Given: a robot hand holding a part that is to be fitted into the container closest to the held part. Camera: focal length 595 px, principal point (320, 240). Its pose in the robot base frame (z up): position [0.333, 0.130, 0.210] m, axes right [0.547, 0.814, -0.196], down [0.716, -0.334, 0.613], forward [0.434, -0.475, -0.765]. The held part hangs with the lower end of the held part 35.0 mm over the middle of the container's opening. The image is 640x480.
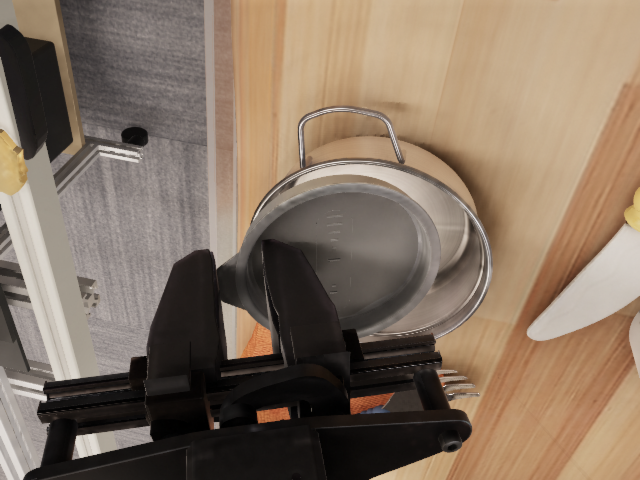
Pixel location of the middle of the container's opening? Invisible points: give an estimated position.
(365, 266)

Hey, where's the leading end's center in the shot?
(335, 255)

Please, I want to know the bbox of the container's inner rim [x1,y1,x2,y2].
[253, 164, 486, 345]

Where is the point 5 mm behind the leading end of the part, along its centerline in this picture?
(338, 265)

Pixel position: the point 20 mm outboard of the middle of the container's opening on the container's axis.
(358, 300)

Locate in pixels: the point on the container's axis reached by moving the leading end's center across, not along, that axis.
(352, 330)

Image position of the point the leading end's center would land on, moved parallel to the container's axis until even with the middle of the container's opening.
(352, 194)

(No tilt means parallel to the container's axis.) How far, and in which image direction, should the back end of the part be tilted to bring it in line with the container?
20° to the left

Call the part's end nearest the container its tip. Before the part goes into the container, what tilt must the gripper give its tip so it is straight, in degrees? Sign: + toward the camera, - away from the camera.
+4°

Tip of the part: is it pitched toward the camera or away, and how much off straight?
Away, 4°

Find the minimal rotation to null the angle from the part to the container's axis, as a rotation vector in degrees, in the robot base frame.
[17, -11, 0]

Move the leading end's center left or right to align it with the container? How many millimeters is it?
11 mm right

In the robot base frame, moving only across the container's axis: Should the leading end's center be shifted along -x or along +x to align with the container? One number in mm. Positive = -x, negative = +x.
-31

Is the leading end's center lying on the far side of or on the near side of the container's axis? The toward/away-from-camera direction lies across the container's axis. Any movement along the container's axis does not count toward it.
near side

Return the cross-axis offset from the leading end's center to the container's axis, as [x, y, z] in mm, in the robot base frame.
[31.5, -13.3, 0.0]
